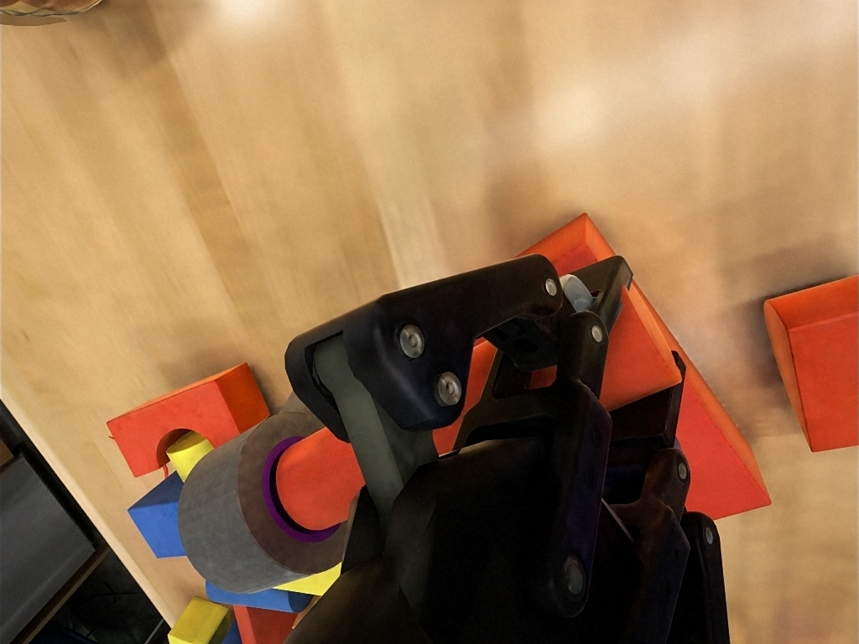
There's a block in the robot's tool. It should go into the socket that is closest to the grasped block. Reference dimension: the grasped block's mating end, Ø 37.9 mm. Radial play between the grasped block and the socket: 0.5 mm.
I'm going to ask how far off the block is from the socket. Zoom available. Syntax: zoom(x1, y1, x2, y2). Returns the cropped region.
zoom(140, 174, 610, 644)
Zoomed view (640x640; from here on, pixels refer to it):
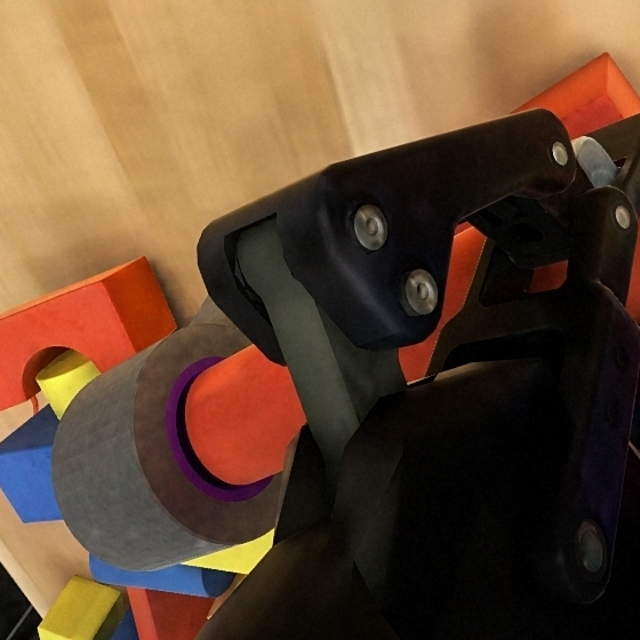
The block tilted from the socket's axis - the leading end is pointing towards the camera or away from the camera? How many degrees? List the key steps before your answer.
If it were straight, the block would be seen about 42° from end-on
It's seen about 46° from end-on
Its back end leans 46 - 42 = 4° away from the camera, so its leading end points towards the camera
=> Towards, 4°
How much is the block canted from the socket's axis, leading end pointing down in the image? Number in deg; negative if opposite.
1
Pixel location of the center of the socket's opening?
(228, 426)
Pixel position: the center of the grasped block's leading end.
(232, 423)
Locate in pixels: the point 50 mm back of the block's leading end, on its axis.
(353, 367)
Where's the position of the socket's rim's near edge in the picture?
(180, 447)
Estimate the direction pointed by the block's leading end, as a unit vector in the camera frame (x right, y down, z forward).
[-0.78, 0.45, 0.43]
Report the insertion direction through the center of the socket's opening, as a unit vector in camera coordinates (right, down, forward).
[-0.75, 0.44, 0.49]
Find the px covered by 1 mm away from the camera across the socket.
2.5
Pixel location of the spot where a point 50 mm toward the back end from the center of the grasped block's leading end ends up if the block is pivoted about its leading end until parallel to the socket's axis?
(348, 372)
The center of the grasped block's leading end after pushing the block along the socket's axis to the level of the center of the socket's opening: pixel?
(227, 425)
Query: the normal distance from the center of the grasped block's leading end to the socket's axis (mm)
0.3 mm
